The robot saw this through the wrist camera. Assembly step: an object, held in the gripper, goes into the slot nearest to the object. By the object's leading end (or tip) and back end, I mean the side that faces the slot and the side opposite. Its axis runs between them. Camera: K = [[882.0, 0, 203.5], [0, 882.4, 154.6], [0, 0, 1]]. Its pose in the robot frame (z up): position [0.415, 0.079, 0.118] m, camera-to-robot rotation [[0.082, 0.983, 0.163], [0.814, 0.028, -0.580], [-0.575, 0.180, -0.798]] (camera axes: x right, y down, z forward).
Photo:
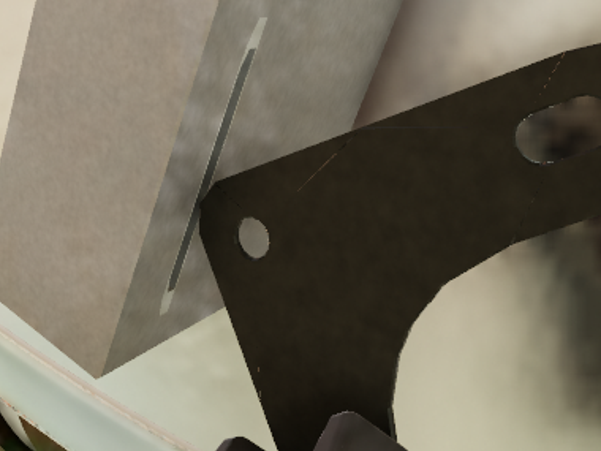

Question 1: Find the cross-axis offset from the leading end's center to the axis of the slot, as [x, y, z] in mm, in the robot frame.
[-2.9, 1.4, -2.6]
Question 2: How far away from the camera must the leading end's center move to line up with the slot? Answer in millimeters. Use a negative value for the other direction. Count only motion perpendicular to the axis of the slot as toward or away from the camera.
+1
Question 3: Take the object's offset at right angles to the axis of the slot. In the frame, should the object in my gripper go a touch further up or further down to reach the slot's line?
up
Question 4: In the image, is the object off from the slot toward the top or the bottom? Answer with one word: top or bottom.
bottom
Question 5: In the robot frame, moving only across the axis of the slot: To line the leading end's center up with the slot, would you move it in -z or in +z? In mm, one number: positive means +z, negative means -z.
-3
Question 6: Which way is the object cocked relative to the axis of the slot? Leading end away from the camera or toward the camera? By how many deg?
Away, 6 degrees
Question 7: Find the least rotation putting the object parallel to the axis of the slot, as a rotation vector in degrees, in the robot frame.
[-5, 3, -2]
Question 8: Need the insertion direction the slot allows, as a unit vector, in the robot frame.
[-0.44, -0.90, 0.00]
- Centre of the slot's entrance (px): x=207, y=177
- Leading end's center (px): x=200, y=203
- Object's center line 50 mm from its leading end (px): x=470, y=383
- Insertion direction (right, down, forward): [-0.77, -0.46, 0.45]
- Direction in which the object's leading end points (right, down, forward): [-0.71, -0.44, 0.54]
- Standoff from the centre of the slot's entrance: 2 mm
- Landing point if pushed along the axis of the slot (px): x=192, y=198
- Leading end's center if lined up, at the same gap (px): x=215, y=182
